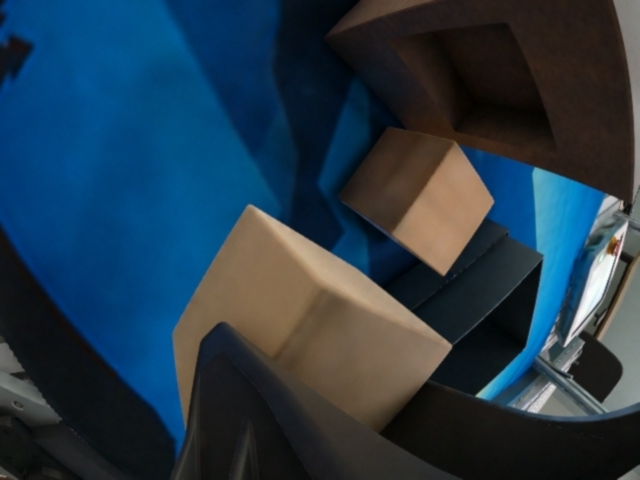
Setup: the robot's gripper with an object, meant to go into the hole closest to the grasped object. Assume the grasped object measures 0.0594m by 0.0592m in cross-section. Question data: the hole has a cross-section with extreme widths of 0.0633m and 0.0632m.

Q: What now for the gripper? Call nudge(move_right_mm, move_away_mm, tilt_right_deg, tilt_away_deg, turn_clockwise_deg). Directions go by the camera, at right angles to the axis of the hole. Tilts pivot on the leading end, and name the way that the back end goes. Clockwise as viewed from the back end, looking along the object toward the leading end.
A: nudge(-2.2, 16.8, -4, 2, -1)
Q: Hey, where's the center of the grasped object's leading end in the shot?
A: [348, 273]
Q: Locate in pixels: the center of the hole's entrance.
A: [475, 92]
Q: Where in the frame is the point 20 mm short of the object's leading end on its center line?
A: [313, 323]
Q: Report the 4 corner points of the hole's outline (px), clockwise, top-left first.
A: [385, 40], [507, 22], [560, 159], [455, 131]
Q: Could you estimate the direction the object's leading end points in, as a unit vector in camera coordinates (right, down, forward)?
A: [0.56, -0.83, -0.06]
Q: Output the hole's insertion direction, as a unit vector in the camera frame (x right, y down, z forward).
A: [0.60, -0.79, -0.10]
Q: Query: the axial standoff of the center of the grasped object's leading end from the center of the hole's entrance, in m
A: 0.088
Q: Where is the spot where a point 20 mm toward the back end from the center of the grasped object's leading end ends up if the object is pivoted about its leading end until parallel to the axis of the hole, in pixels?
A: [310, 320]
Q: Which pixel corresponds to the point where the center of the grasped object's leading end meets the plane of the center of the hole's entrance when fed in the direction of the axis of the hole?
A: [493, 76]
